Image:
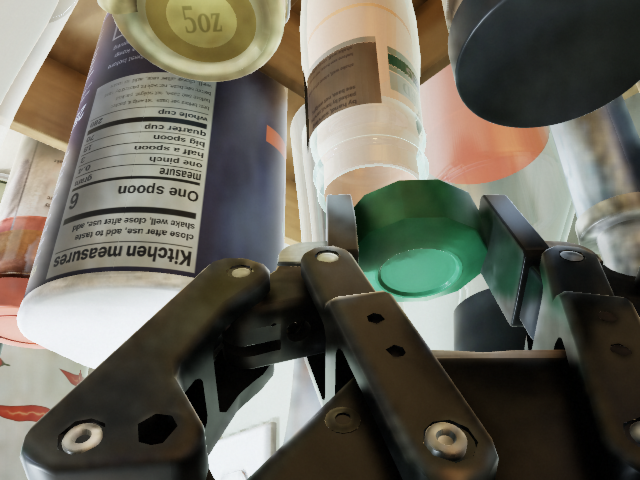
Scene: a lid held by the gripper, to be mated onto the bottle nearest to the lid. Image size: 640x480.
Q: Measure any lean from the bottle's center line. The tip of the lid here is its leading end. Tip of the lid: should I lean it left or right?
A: Right.
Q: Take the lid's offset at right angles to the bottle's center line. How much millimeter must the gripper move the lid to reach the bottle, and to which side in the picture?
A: 11 mm to the left
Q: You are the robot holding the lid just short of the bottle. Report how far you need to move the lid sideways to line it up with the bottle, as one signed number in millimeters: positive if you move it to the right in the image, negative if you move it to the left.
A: -11 mm
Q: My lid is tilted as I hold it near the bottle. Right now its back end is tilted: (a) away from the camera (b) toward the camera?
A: b
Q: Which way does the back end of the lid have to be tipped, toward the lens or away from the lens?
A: Away from the lens
